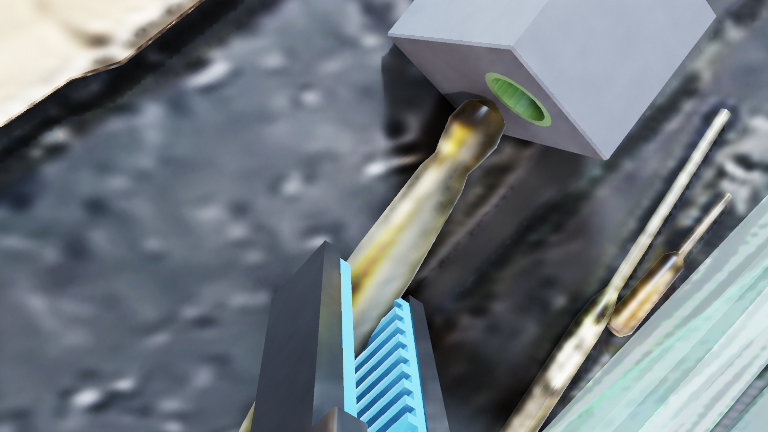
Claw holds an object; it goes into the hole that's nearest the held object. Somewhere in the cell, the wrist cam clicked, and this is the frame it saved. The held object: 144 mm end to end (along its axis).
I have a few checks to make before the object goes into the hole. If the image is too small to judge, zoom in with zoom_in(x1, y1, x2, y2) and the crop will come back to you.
zoom_in(350, 20, 570, 240)
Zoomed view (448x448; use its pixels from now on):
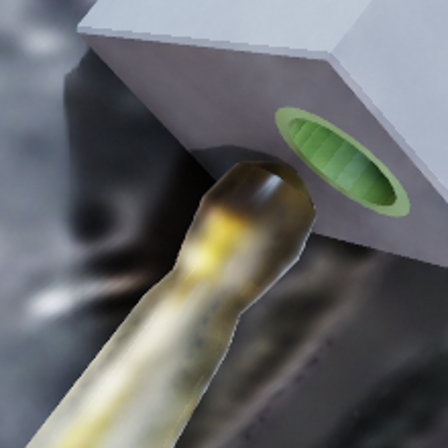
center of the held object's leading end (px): [287, 175]
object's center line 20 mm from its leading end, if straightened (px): [162, 334]
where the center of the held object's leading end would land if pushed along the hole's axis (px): [294, 166]
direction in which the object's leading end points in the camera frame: [0.57, -0.82, 0.10]
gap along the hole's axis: 1 mm
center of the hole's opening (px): [341, 162]
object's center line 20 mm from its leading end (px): [171, 342]
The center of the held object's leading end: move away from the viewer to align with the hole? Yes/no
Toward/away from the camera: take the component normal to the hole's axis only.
no
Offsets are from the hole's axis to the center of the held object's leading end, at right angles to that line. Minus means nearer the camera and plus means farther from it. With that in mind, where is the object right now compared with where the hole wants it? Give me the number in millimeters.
+10 mm
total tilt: 3°
